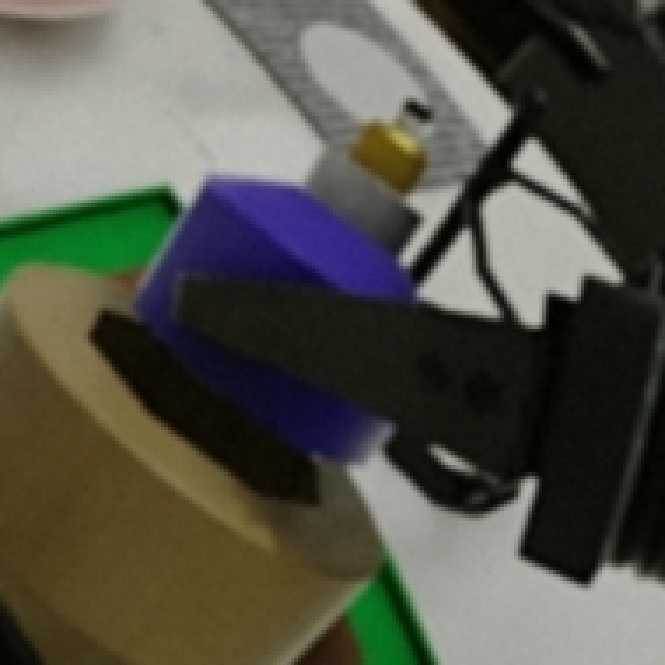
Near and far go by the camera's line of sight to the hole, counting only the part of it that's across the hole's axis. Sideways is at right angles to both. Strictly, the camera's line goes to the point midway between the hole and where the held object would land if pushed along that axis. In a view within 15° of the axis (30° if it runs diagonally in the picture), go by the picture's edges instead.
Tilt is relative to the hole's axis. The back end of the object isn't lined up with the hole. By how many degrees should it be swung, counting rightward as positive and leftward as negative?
+2°

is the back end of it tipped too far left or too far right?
left

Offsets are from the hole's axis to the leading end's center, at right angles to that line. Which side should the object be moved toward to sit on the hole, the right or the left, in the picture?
left

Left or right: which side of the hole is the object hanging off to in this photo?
right
